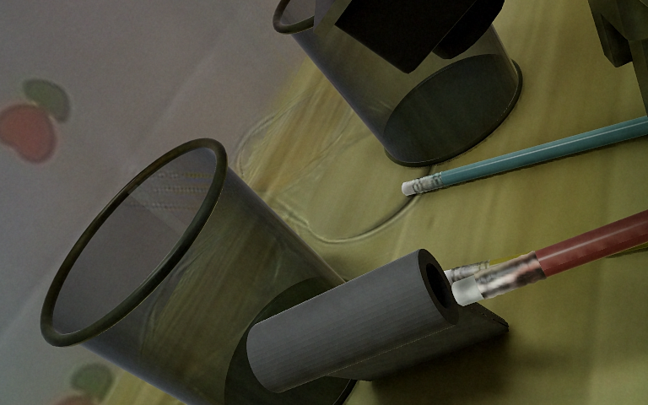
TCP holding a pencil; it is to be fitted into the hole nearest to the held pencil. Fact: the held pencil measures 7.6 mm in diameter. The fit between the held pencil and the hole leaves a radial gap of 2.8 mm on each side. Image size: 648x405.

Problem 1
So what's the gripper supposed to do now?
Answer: Swing the pencil's back end 2 degrees toward the top of the picture and 3 degrees to the near side, pivoting on its leading end. Shift the pencil 3.9 mm toward the top of the picture. Then guide it straight in.
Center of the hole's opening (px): [438, 285]
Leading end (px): [455, 295]
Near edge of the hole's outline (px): [431, 288]
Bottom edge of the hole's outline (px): [449, 309]
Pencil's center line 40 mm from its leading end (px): [611, 238]
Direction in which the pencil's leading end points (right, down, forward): [-0.84, 0.40, 0.36]
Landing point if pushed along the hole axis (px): [446, 298]
